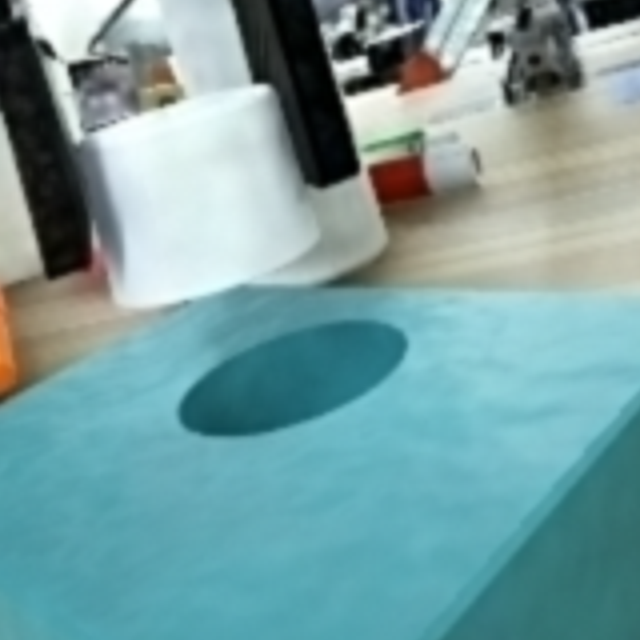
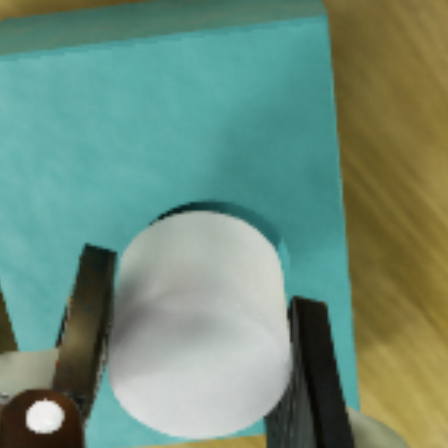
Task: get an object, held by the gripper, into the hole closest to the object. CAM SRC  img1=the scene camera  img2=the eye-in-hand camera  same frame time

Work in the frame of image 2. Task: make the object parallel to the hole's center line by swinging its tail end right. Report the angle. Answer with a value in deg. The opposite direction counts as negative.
-1
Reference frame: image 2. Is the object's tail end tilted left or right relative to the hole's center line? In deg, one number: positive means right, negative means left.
1
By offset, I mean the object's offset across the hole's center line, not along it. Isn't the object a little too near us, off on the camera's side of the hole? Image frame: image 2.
Yes
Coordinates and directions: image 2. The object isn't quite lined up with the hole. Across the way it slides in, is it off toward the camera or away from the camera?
toward
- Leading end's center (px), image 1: [218, 264]
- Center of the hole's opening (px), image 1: [292, 372]
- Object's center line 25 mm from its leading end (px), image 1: [176, 115]
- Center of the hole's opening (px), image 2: [210, 267]
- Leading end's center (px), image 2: [200, 280]
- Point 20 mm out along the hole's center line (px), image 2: [210, 327]
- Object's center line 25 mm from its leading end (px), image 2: [199, 370]
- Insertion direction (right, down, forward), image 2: [-0.01, -0.39, 0.92]
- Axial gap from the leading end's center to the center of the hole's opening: 17 mm
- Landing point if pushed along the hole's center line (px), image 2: [201, 231]
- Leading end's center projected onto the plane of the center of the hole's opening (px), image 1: [248, 369]
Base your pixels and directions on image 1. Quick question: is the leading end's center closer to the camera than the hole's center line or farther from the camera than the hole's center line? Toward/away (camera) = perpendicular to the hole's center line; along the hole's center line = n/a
Farther
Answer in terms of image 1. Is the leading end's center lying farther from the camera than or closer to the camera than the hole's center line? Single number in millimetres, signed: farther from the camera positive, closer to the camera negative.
8
